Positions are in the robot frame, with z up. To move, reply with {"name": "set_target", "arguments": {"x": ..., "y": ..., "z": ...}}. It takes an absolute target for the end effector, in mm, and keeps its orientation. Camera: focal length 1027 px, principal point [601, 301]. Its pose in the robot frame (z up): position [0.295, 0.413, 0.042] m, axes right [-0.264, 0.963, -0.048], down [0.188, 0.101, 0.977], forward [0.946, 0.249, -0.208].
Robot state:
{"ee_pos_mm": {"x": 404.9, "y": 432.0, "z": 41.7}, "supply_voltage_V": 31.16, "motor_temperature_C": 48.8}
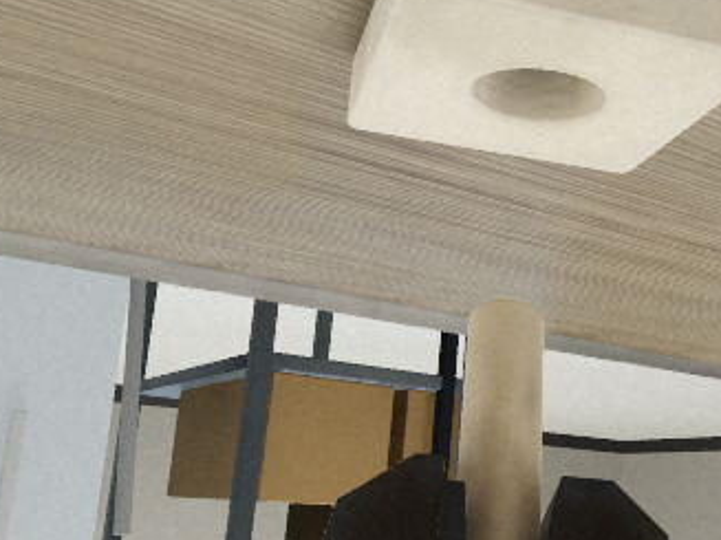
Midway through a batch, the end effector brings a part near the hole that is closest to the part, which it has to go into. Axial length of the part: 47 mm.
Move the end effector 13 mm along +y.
{"name": "set_target", "arguments": {"x": 404.9, "y": 445.0, "z": 41.7}}
